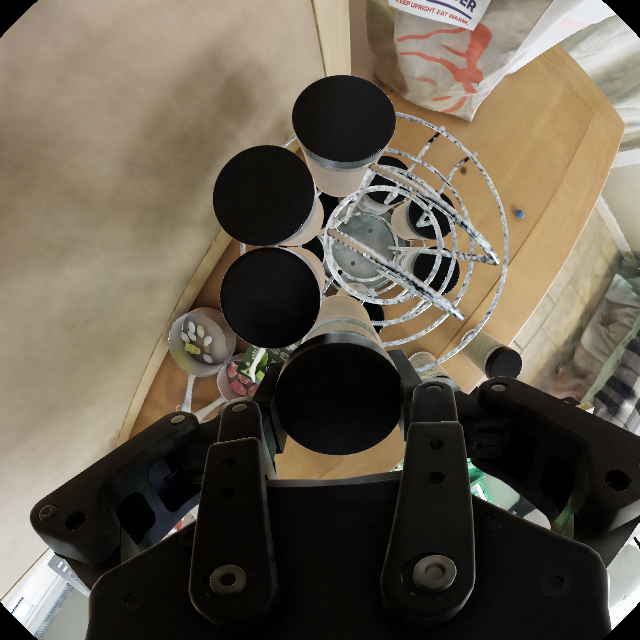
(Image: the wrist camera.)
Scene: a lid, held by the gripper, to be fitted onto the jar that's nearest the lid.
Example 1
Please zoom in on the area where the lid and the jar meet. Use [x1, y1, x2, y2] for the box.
[210, 240, 460, 490]
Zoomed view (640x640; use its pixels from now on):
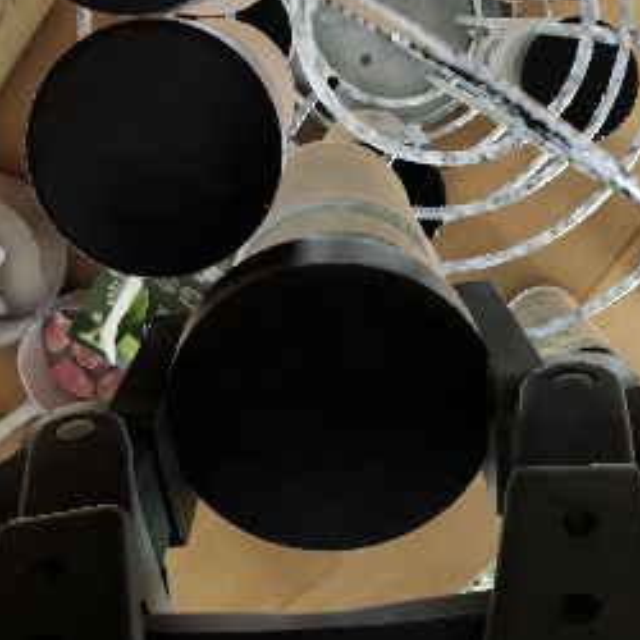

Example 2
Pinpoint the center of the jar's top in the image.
(337, 309)

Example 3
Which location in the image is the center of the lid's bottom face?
(329, 382)

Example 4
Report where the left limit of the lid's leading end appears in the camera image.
(177, 387)

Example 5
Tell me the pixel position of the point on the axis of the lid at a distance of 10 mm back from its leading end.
(331, 416)

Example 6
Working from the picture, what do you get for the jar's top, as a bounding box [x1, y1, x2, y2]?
[225, 201, 448, 407]

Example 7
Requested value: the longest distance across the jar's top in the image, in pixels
224

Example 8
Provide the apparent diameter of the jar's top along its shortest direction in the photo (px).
206

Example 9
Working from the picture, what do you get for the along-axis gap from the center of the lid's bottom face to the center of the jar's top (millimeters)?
38.2

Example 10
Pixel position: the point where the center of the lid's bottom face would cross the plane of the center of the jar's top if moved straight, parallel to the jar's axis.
(327, 290)

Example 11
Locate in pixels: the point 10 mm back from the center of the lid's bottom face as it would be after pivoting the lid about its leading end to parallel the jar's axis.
(330, 416)

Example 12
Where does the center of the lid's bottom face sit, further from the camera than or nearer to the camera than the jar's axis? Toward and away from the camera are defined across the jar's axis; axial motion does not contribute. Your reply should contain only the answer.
nearer

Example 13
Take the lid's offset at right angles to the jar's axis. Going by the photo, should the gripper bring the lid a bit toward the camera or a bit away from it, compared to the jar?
A bit away from the camera, 4.1 mm.

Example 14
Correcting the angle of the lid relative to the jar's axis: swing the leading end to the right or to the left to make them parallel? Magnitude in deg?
1 degree right

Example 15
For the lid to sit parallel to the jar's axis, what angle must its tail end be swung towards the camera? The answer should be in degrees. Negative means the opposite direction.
0

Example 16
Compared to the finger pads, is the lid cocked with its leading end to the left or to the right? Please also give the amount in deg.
1 degree left
